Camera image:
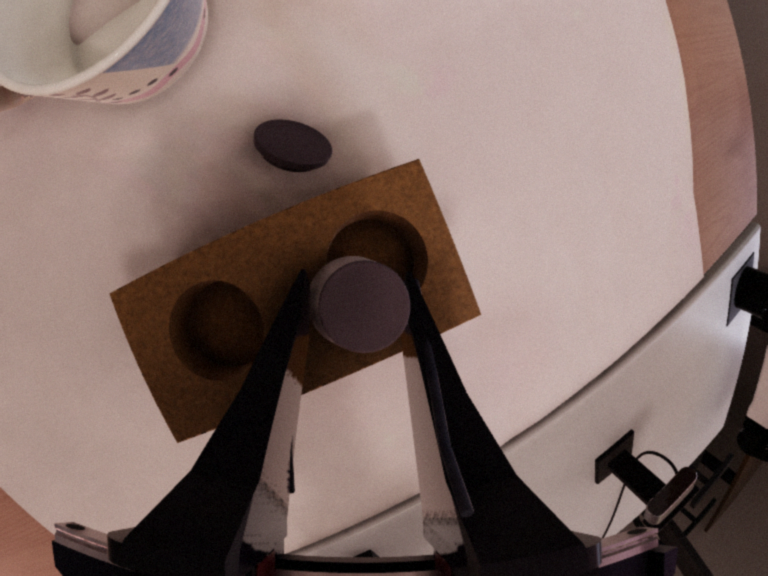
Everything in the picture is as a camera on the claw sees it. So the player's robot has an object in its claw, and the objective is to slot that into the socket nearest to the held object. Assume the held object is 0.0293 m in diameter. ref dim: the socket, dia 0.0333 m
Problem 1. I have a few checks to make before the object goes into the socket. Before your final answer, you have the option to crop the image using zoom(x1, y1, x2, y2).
zoom(220, 140, 500, 420)
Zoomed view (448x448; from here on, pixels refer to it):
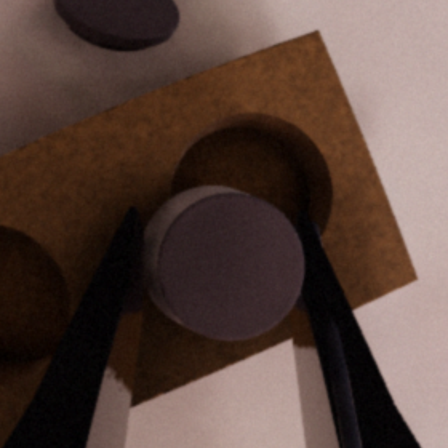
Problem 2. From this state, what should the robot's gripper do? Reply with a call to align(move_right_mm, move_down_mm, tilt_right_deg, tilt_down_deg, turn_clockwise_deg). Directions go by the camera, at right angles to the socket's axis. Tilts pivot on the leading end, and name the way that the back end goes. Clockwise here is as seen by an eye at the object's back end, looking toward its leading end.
align(8.3, -13.0, 0, 2, 0)
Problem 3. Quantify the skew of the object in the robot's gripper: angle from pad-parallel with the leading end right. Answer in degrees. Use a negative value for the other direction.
-6
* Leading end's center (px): (212, 258)
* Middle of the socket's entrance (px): (253, 194)
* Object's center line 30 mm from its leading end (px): (228, 265)
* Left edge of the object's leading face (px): (139, 259)
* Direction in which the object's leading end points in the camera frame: [-0.16, 0.00, 0.99]
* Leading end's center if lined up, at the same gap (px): (253, 194)
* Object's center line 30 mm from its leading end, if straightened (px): (227, 272)
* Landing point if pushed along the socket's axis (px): (212, 258)
